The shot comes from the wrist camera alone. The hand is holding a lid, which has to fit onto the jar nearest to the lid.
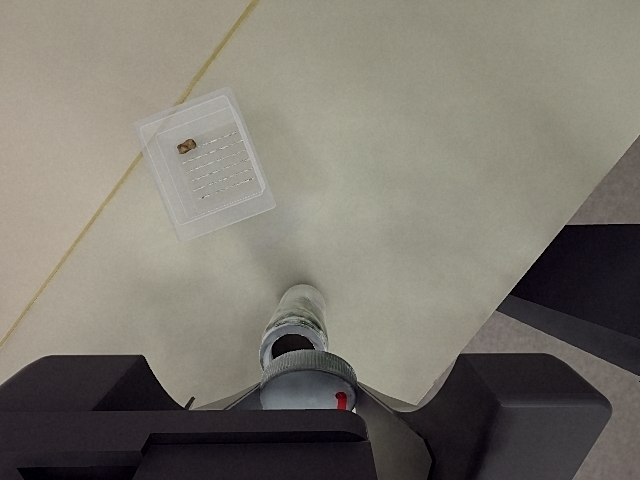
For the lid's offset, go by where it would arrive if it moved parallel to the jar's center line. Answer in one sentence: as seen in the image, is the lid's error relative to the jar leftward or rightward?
Its error is rightward.

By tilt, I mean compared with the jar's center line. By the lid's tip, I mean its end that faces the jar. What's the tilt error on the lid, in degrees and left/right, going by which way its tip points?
3.1° left
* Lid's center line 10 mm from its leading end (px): x=308, y=399

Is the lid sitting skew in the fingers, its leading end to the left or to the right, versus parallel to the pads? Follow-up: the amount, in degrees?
Right, 0.9°
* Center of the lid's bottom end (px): x=309, y=380
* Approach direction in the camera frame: [-0.01, -0.04, 1.00]
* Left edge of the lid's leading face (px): x=261, y=377
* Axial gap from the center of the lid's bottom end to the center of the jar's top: 28.1 mm

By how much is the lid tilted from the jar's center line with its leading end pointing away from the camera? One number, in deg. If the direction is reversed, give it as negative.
-24.9

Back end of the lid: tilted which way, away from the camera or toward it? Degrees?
Away from the camera, 24.9°

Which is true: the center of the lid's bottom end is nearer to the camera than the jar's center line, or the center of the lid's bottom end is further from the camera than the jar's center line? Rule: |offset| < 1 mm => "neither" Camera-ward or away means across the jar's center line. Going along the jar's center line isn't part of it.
Nearer

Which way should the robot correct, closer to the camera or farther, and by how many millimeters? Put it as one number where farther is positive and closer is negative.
+2.9 mm
